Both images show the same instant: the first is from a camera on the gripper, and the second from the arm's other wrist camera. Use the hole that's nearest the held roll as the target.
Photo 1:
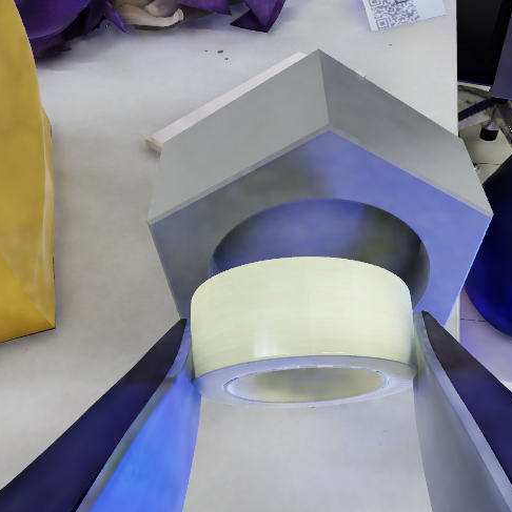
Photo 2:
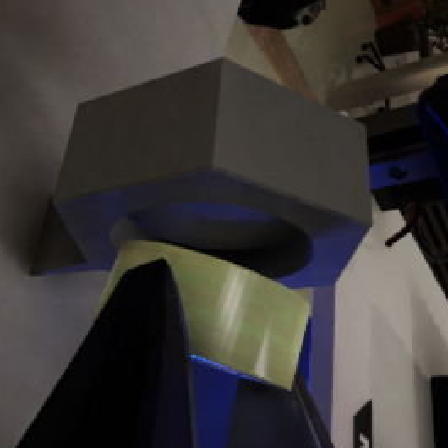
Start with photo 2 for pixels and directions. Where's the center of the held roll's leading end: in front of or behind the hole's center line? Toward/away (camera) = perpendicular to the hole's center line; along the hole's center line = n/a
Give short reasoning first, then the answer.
Photo 2: leading end at (215, 278), hole at (212, 250)
Photo 1: leading end at (302, 306), hole at (320, 286)
Let g be the gap along the axis, d the offset away from photo 2's camera, and s the offset to the right in photo 2
s ≈ 1.2 mm
In photo 2 it looks 6.3 mm out along the axis: 0.93 g + 0.37 d = 6.3
In photo 1 it looks -4.3 mm across the axis (right is positive): 0.79 d + 0.61 s = -4.3
Solving: g = 9.3 mm, d = -6.4 mm
Answer: in front
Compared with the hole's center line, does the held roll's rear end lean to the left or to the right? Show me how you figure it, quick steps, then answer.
Leading end at (215, 278)
10 mm back along its center line: (200, 321)
If it were straight, that would be at (211, 322)
The difference has a component of 10.7 px to the left
At about 4.56 px/mm, that's 10.7 / 4.56 = 2.3 mm
Its rear end leans asin(2.3 / 10) = 13° that way, so its leading end points to the right
Answer: left
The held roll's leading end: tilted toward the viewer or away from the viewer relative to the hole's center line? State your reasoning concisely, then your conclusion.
If it were straight, the held roll would be seen about 71° from end-on
It's seen about 81° from end-on
Its rear end leans 81 - 71 = 10° away from the viewer, so its leading end points toward the viewer
Answer: toward
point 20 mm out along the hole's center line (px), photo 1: (327, 358)
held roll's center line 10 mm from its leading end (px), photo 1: (304, 351)
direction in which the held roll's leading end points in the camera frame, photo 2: [0.30, -0.88, 0.36]
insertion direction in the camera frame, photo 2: [0.06, -0.86, 0.50]
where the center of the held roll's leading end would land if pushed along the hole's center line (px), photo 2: (218, 240)
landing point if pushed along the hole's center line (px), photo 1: (300, 274)
